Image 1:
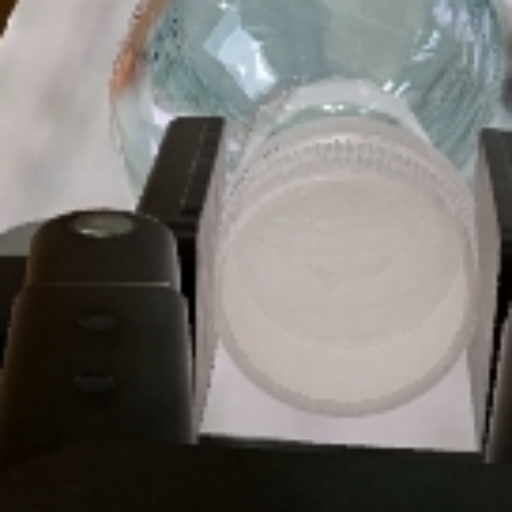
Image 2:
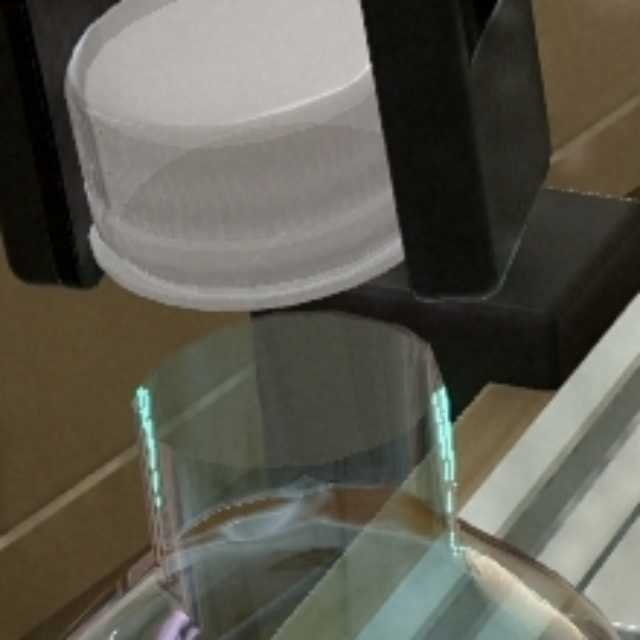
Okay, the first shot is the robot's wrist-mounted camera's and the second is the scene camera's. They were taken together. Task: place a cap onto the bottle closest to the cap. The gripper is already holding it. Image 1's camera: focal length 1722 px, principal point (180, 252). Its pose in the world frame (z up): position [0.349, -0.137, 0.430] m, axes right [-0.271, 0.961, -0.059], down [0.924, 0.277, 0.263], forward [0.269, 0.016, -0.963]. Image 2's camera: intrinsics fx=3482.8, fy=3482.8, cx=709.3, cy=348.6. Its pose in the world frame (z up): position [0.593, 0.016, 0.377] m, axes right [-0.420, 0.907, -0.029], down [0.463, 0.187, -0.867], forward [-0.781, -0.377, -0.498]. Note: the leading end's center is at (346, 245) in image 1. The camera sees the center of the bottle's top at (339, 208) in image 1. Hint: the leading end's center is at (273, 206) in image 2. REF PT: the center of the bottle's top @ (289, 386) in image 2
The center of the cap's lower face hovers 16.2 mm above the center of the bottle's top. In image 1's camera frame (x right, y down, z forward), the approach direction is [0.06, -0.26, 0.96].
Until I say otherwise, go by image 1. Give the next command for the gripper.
Tilt the cap's back end 3 degrees right and 6 degrees up in the image, pivoting on its leading end. Then guide it straight on.
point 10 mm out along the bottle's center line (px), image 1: (342, 230)
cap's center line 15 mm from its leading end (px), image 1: (342, 300)
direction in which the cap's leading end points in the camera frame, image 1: [0.11, -0.36, 0.93]
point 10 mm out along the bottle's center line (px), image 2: (278, 276)
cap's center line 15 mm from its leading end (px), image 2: (238, 38)
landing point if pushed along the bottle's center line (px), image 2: (291, 387)
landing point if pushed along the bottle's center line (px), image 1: (341, 208)
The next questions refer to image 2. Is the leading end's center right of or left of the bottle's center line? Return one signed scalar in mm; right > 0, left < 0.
0.2
